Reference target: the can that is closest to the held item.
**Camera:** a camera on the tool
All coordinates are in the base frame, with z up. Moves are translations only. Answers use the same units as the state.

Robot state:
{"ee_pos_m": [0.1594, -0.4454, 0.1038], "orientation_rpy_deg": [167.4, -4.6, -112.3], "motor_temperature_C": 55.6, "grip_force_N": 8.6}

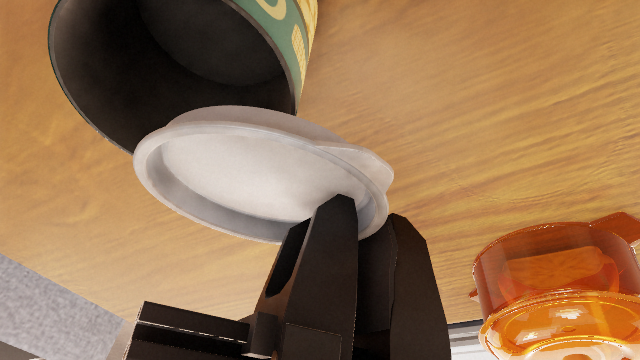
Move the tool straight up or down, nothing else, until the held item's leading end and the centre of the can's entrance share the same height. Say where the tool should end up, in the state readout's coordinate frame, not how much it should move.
[0.1594, -0.4454, 0.0935]
